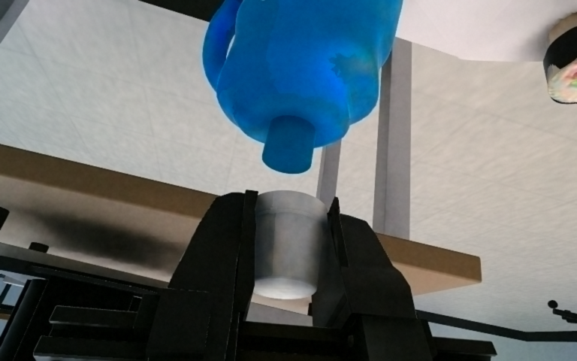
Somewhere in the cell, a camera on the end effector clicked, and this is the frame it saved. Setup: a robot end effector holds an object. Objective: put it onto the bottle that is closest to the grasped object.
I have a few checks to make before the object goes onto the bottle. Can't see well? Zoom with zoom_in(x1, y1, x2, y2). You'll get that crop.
zoom_in(160, 110, 410, 360)
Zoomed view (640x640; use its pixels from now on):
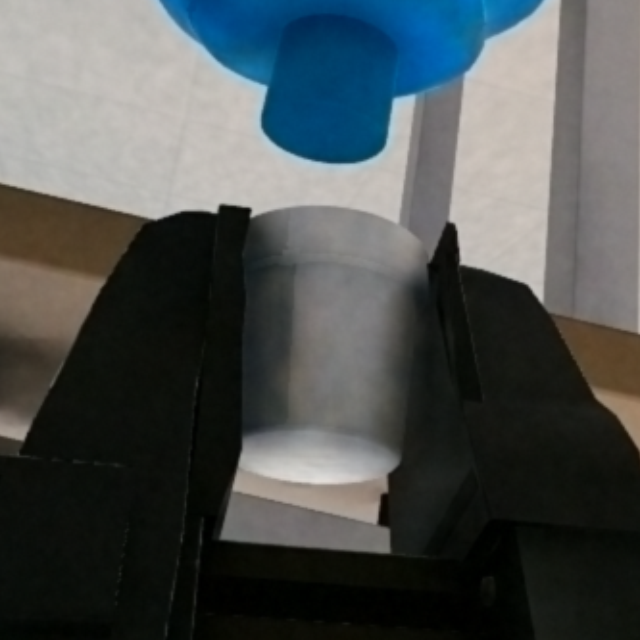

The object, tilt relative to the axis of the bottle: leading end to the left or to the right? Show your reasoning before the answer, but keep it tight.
Leading end at (324, 259)
20 mm back along its center line: (314, 422)
If it were straight, that would be at (296, 427)
The difference has a component of 16.0 px to the right
At about 9.2 px/mm, that's 16.0 / 9.2 = 1.7 mm
Its back end leans asin(1.7 / 20) = 5° that way, so its leading end points to the left
So: Left

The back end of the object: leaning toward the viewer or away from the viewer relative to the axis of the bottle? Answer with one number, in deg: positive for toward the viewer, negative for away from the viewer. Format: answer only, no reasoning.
+9

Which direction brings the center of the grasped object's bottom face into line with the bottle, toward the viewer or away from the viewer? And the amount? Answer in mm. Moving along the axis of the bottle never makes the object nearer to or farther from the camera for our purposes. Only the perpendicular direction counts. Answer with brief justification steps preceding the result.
Leading end at (324, 259), bottle at (322, 136)
Gap along the axis ≈ 13.4 mm
Pushed straight on, it lands at (341, 160)
Its miss has a component of 20.8 px away from the viewer
Scale that way ≈ 3.75 px/mm
Offset = 20.8 / 3.75 = 5.5 mm
So: Toward, 5.5 mm
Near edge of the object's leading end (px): (334, 203)
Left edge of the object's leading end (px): (220, 249)
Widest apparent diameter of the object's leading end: 210 px
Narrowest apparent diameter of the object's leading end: 103 px
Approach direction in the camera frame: [0.15, -0.89, 0.43]
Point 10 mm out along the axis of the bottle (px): (309, 211)
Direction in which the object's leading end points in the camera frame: [0.05, -0.83, 0.56]
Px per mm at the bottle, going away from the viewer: 3.9
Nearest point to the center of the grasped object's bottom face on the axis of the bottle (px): (304, 238)
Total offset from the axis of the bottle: 6.2 mm
